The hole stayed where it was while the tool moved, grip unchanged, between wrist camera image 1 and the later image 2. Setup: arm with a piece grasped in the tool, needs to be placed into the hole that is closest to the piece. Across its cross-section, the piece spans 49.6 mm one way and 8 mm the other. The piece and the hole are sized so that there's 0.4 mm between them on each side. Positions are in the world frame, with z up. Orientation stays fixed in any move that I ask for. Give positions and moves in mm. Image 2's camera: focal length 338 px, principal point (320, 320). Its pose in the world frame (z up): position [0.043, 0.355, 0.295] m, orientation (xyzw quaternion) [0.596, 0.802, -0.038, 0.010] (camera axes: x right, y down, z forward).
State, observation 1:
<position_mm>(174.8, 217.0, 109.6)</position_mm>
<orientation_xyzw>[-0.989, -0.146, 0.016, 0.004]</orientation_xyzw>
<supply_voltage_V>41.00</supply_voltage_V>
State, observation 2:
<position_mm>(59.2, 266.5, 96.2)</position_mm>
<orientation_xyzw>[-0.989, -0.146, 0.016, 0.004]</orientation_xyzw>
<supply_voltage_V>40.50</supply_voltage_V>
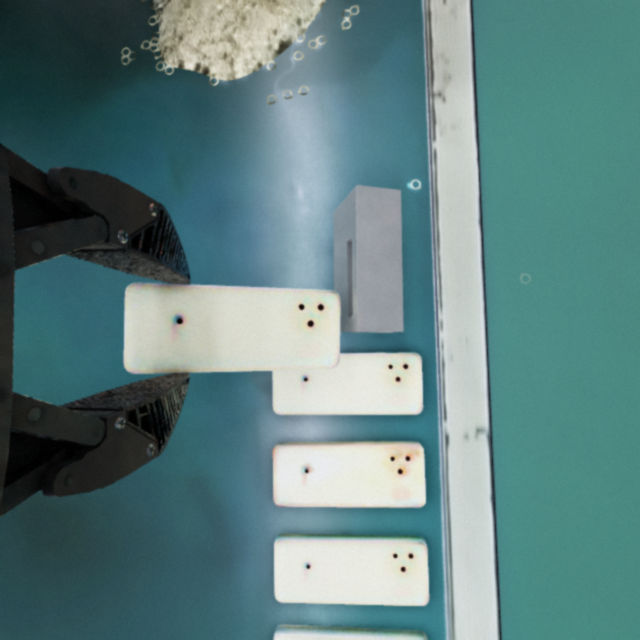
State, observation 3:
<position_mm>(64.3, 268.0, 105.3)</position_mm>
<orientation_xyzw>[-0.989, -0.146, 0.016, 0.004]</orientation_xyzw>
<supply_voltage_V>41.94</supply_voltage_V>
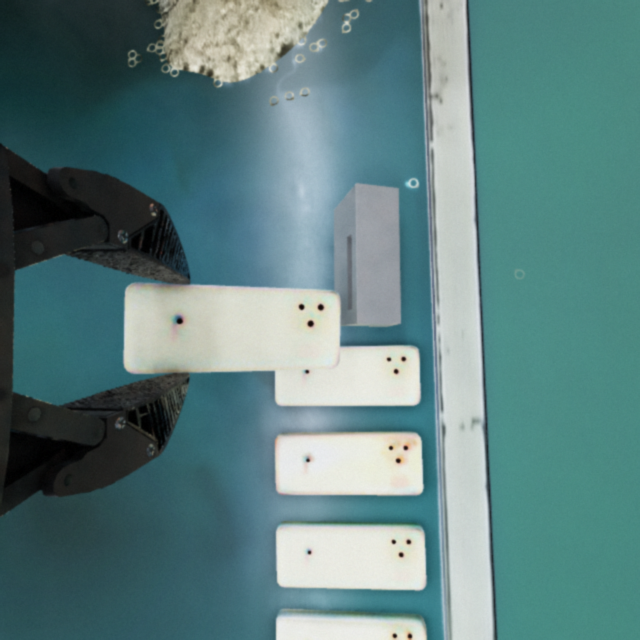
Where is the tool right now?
(64.3, 268.0, 105.3)
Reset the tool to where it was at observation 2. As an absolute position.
(59.2, 266.5, 96.2)
